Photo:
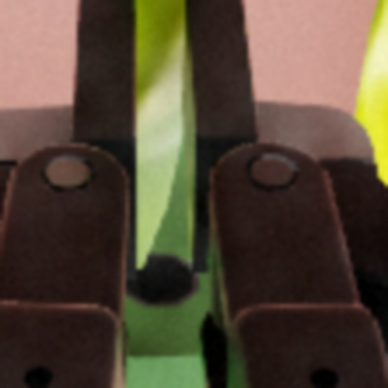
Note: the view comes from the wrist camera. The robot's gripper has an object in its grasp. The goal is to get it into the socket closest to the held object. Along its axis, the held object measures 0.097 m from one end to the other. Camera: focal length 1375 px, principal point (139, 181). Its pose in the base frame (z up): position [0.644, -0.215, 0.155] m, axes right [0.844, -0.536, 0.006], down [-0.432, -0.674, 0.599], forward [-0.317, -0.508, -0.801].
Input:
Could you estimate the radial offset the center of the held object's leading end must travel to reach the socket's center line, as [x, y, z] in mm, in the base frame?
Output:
[2.5, -1.7, 0.5]
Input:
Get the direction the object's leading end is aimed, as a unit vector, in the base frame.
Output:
[-0.55, -0.80, -0.22]
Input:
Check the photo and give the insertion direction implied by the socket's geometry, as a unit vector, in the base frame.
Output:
[-0.56, -0.83, 0.00]
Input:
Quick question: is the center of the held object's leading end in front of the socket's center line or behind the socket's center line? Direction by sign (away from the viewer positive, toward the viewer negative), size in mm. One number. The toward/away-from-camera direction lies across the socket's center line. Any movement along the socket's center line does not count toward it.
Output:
0
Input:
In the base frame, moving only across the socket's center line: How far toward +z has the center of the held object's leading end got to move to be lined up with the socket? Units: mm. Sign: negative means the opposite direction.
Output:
0
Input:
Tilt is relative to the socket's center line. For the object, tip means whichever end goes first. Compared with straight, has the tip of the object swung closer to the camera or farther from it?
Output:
farther
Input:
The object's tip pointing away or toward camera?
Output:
away
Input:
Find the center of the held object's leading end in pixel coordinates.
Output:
(138, 267)
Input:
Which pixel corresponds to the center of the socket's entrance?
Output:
(157, 279)
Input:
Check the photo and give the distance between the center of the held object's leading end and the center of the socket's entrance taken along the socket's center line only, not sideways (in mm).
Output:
2 mm
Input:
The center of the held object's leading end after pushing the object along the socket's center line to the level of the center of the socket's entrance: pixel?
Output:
(138, 276)
